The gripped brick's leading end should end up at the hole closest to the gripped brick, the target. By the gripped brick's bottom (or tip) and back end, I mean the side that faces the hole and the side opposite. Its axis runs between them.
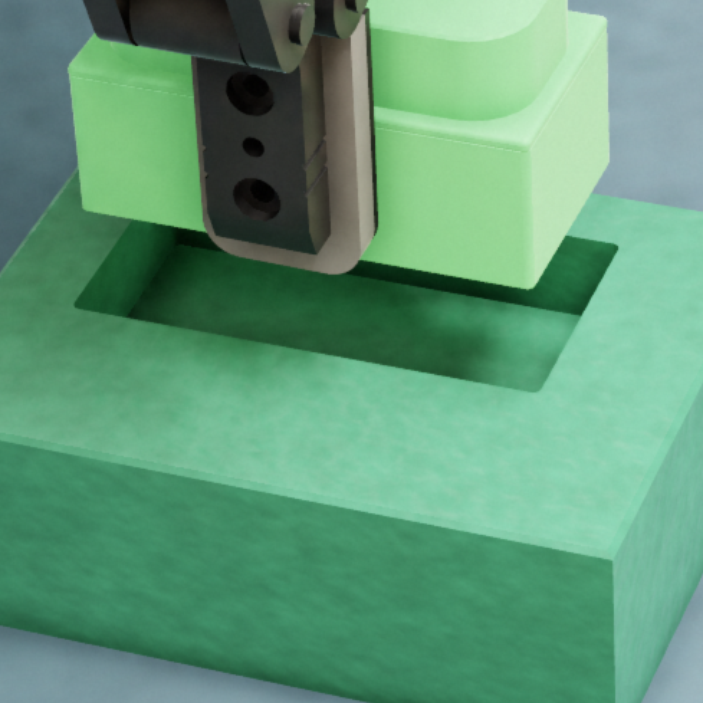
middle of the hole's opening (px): (347, 276)
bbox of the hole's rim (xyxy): [71, 167, 620, 393]
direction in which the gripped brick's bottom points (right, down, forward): [0.05, 0.81, 0.59]
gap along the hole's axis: 17 mm
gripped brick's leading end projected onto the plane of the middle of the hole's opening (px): (352, 287)
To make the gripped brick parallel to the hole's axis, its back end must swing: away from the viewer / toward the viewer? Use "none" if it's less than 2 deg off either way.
none
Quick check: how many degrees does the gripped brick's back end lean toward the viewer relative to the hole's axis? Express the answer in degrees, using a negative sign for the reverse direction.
-1
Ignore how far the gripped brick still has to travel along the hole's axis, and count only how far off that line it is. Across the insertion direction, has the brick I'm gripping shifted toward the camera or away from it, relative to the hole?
It has shifted toward the camera.
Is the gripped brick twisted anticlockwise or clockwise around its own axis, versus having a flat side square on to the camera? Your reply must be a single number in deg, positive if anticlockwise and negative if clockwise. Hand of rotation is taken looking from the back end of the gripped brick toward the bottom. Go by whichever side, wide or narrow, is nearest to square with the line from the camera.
-23
